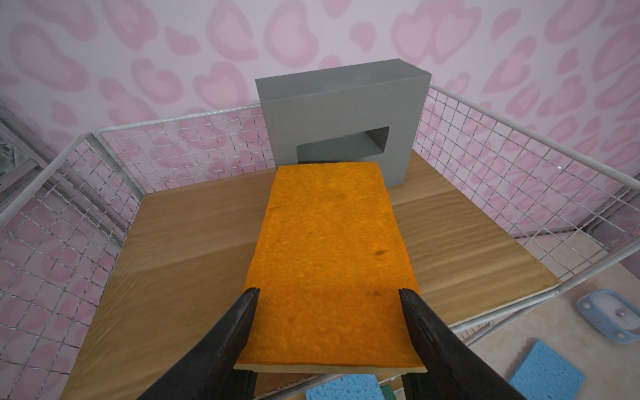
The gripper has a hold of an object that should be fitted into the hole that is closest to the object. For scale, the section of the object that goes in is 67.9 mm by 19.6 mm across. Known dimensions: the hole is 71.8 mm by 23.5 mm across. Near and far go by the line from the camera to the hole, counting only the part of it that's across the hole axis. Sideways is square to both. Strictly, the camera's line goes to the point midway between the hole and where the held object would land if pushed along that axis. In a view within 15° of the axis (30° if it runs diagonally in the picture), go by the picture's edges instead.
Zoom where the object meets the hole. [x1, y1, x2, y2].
[90, 30, 460, 400]
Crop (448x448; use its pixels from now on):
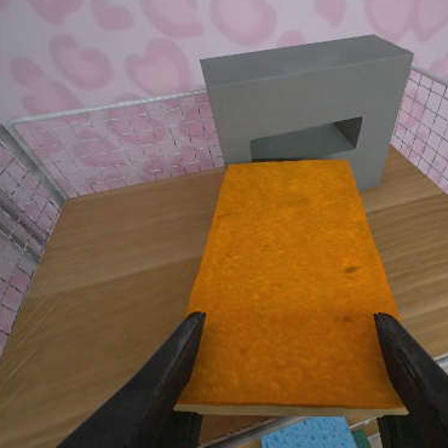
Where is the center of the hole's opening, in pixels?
(307, 144)
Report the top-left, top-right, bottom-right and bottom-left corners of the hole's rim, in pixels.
(248, 138), (362, 116), (357, 148), (253, 171)
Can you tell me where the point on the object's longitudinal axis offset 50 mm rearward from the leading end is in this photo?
(287, 237)
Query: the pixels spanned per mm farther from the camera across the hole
1.3
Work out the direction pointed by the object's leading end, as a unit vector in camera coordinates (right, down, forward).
[0.02, -0.66, 0.75]
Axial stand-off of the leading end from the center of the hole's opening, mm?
17 mm
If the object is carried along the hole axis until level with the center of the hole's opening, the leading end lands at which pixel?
(279, 157)
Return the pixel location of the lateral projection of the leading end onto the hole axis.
(317, 159)
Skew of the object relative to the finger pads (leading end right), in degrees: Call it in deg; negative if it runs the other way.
0
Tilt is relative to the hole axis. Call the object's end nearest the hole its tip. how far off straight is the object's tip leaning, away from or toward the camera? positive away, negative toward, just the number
+10°
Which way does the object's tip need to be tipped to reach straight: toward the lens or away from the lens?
Toward the lens, by 10°.
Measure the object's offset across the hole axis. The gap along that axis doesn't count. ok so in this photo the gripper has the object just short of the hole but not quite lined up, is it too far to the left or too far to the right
too far to the left
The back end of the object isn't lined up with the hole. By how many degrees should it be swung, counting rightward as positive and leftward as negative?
+14°
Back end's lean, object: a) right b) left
b
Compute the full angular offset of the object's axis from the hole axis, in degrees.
17 deg
